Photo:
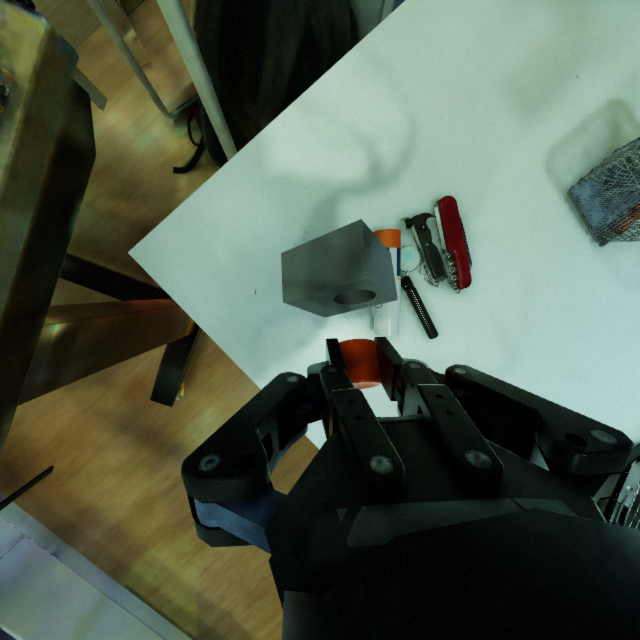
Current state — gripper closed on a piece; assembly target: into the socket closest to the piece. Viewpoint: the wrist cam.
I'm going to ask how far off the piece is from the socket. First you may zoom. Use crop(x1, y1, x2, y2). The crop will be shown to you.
crop(300, 280, 460, 440)
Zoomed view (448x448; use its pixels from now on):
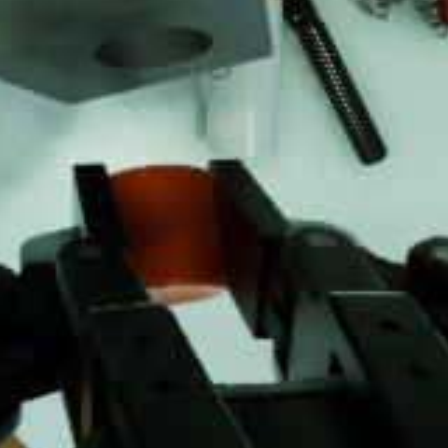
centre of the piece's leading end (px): [152, 184]
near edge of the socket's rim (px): [151, 28]
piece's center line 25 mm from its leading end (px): [165, 296]
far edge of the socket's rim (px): [154, 67]
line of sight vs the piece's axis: 72.5°
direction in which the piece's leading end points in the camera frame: [-0.06, -0.92, 0.40]
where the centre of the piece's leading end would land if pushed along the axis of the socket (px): [138, 50]
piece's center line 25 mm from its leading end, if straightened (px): [164, 297]

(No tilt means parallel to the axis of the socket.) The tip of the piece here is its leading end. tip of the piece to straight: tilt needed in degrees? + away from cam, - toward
-8.2°

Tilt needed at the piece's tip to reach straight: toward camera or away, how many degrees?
Toward, 8.2°
